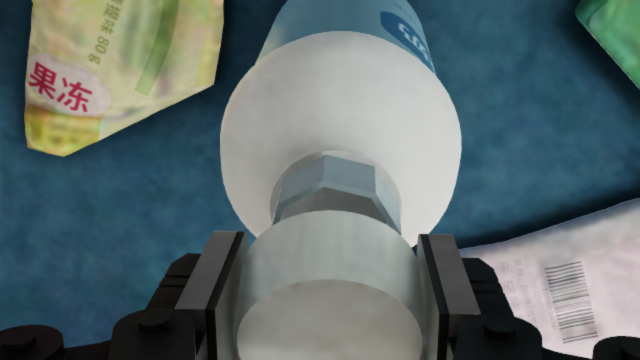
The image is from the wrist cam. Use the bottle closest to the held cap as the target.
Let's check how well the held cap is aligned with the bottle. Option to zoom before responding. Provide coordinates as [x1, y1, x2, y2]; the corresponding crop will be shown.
[120, 20, 460, 360]
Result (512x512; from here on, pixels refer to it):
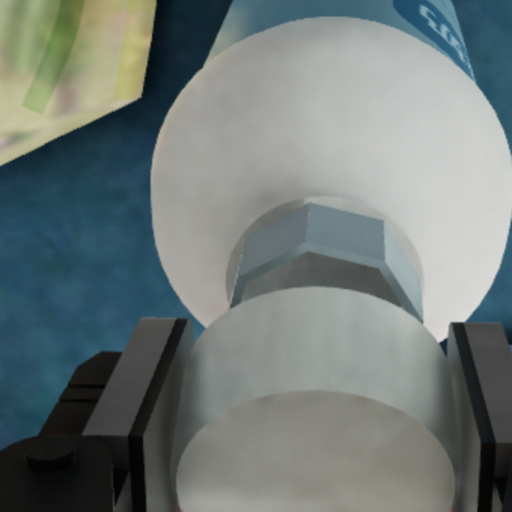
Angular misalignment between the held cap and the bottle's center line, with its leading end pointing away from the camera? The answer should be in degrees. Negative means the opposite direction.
-11
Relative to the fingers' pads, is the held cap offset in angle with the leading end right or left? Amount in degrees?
1 degree left
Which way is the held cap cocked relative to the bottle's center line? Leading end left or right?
left
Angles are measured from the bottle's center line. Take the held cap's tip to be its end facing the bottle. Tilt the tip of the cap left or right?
Right
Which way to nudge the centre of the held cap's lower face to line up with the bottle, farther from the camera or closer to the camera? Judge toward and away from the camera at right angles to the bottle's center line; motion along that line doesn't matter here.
farther
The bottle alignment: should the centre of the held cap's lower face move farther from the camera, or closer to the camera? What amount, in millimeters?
2 mm farther
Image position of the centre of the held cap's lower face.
(317, 390)
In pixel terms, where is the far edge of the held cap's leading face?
(310, 479)
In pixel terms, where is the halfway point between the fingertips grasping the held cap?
(319, 402)
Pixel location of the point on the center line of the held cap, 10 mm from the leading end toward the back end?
(316, 445)
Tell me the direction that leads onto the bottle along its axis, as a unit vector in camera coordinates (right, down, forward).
[0.05, -0.44, 0.90]
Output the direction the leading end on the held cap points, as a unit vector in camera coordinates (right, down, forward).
[0.02, -0.60, 0.80]
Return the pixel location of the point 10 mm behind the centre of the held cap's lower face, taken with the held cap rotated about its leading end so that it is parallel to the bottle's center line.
(314, 434)
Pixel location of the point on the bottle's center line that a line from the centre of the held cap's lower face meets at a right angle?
(316, 400)
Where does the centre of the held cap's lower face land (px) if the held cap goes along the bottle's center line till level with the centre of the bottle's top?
(321, 323)
